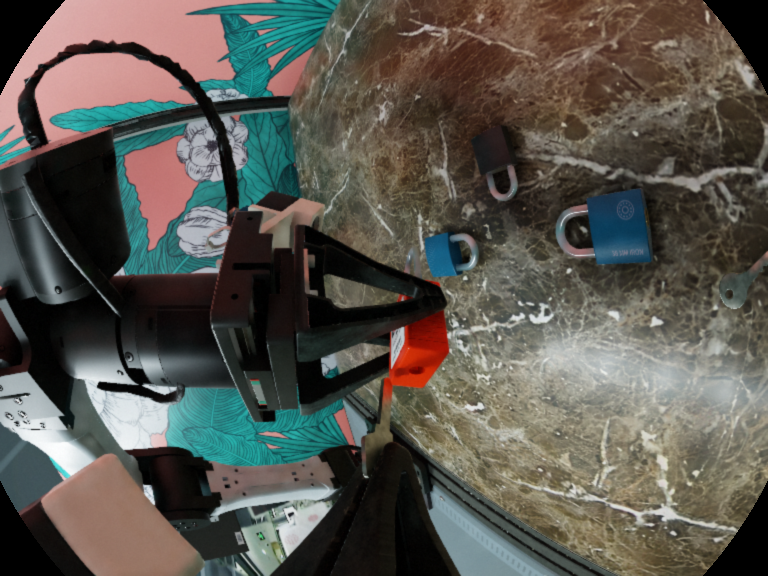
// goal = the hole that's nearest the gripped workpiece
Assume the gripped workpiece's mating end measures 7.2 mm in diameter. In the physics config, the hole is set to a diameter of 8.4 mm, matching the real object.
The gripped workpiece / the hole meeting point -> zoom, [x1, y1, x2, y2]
[320, 350, 450, 480]
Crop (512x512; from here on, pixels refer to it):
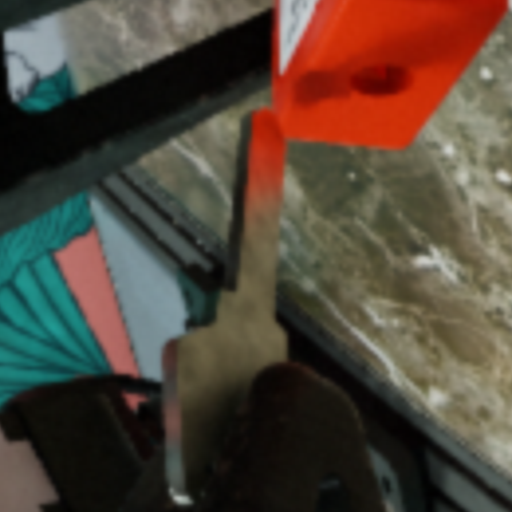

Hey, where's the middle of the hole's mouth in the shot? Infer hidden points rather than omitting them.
(382, 81)

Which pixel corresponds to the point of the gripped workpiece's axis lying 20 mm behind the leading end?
(253, 243)

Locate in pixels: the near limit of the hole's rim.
(383, 64)

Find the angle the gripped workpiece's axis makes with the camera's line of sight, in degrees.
52

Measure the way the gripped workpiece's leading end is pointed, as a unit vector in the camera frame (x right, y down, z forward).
[0.07, -0.56, 0.82]

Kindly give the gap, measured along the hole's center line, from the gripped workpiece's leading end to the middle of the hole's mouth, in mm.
1.6

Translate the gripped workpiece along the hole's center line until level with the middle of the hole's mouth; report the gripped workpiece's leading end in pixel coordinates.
(265, 102)

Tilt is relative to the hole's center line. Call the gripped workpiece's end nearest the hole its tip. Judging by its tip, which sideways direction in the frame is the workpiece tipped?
Right

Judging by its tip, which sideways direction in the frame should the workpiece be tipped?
Left

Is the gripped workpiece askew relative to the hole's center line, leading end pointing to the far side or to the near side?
Far side

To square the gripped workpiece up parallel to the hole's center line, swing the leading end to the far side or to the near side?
Near side

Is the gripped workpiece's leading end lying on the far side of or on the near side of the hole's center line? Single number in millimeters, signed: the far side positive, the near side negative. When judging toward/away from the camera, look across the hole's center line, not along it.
+5.3

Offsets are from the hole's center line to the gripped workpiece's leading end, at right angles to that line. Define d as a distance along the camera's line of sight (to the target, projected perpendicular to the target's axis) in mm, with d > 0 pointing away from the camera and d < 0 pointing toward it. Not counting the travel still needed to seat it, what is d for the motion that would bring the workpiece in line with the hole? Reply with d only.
-5.3

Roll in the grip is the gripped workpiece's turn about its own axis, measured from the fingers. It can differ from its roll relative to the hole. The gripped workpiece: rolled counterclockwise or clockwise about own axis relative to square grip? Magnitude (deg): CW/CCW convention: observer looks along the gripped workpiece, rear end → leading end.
Can't tell exactly from this view: probably between 7° clockwise and 26° counterclockwise. I'd look again from closer, or from another side.

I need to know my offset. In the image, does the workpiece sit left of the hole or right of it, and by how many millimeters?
Left of it, 14.9 mm

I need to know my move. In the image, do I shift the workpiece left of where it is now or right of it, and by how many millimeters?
Right of it, 14.9 mm
